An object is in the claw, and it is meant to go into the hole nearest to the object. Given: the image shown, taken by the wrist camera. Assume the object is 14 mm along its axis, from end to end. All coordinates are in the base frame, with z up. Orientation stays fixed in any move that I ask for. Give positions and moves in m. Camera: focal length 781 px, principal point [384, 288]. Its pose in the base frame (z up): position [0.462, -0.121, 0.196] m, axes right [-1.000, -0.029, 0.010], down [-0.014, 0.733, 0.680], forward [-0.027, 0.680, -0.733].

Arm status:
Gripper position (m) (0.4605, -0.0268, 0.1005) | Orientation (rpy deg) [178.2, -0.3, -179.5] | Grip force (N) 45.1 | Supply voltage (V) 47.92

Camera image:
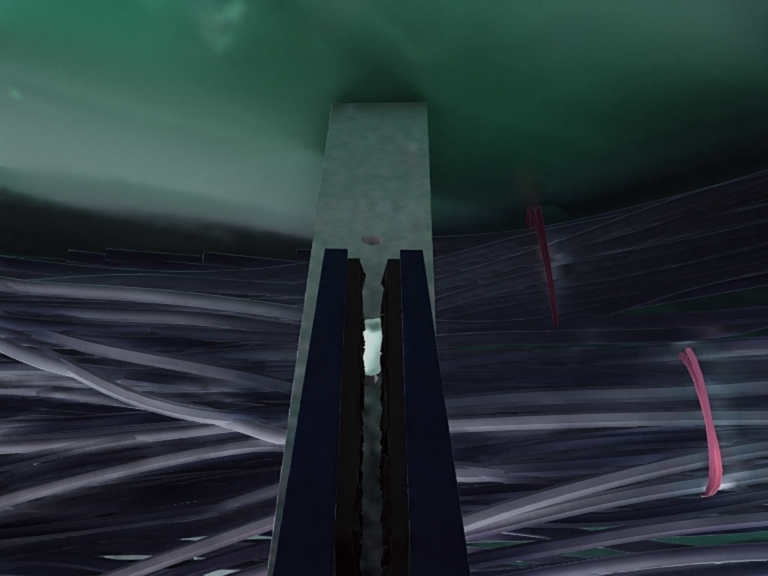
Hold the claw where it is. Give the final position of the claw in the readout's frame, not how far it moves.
(0.4605, -0.0268, 0.1005)
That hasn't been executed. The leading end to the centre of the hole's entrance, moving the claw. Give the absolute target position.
(0.4616, -0.0254, 0.1003)
